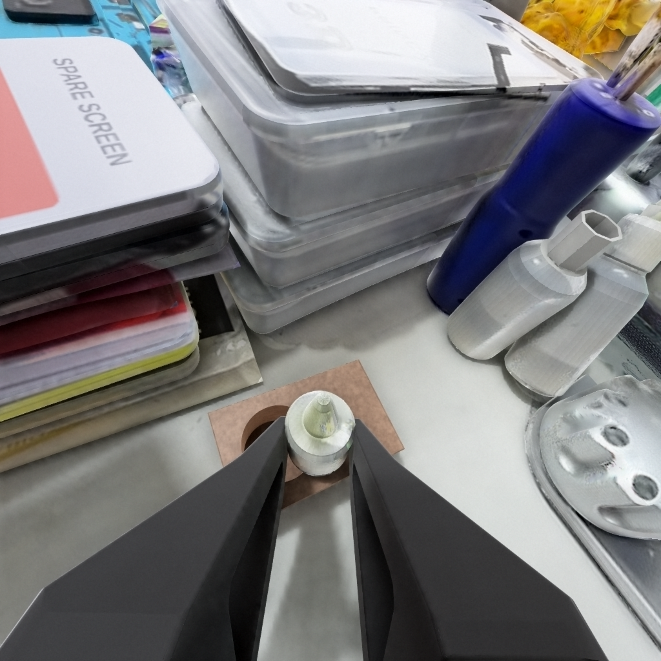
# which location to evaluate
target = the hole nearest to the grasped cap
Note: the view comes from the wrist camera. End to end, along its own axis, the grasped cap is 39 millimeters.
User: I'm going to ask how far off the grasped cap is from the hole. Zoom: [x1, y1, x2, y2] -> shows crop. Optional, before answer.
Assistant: [190, 290, 420, 520]
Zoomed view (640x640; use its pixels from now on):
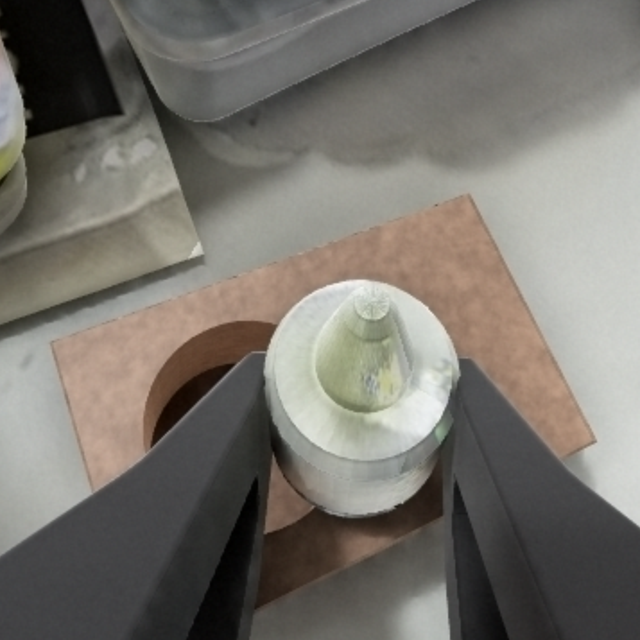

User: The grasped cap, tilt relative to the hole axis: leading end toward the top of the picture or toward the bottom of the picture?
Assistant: Down

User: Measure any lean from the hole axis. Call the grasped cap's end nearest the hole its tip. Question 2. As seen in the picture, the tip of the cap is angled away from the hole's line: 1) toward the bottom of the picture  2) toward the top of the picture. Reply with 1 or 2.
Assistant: 1

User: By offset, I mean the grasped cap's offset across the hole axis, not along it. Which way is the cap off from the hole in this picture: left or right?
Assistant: right

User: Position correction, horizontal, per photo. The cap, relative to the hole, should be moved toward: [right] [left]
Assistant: Left

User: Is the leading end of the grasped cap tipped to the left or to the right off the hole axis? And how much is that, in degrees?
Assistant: 8° right

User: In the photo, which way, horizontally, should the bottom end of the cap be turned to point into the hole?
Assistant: Left

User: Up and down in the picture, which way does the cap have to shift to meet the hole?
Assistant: Up

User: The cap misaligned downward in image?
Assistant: Yes
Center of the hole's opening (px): [247, 422]
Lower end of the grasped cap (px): [354, 425]
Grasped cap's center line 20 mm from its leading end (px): [359, 370]
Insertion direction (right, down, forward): [-0.19, 0.49, 0.85]

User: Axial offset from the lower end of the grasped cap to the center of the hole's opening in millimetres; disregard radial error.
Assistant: Unclear when looking along the axis: probably 0 to 13 mm. A look from the side would settle it.
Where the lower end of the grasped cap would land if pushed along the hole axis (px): [346, 436]
